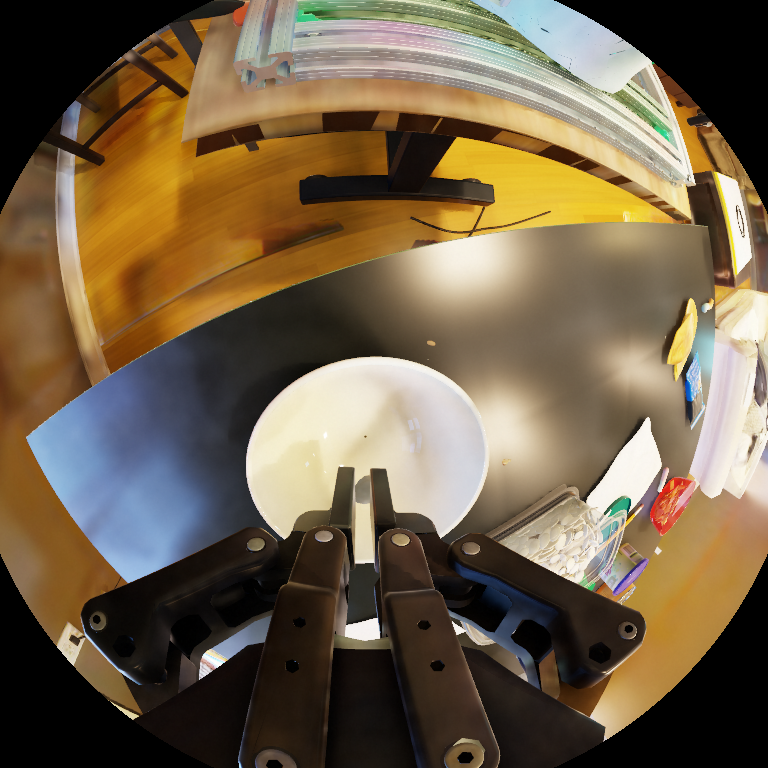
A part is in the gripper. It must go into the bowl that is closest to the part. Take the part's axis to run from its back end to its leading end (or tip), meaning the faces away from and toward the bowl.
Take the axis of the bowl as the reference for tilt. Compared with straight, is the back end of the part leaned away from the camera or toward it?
Away from the camera

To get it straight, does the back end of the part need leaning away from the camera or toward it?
Toward the camera

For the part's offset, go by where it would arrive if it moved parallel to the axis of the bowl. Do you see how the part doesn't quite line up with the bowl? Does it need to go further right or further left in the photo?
It needs to go further right.

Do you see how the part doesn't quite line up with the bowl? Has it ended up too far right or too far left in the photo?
It's ended up too far left.

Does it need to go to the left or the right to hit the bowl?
right

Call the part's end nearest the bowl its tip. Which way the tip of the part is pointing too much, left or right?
It points too much to the right.

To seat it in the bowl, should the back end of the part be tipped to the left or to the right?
right

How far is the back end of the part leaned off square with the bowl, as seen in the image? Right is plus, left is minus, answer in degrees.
-4°

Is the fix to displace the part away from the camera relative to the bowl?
Yes

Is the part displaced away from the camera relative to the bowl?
No

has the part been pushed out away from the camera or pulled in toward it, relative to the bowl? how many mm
pulled in toward the camera, 5 mm
